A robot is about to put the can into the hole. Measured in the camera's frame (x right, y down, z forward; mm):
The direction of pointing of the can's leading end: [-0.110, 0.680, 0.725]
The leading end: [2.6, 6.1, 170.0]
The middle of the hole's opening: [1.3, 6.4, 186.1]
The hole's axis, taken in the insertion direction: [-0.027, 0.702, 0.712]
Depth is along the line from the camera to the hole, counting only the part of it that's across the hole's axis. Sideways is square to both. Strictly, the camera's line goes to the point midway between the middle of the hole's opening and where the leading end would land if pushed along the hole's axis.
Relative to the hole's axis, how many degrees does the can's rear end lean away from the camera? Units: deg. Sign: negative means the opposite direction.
-1.2
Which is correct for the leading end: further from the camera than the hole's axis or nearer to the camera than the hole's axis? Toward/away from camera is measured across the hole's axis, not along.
Nearer
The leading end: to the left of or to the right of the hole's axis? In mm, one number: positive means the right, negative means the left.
+1.5
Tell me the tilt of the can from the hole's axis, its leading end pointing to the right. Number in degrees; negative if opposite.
-4.9
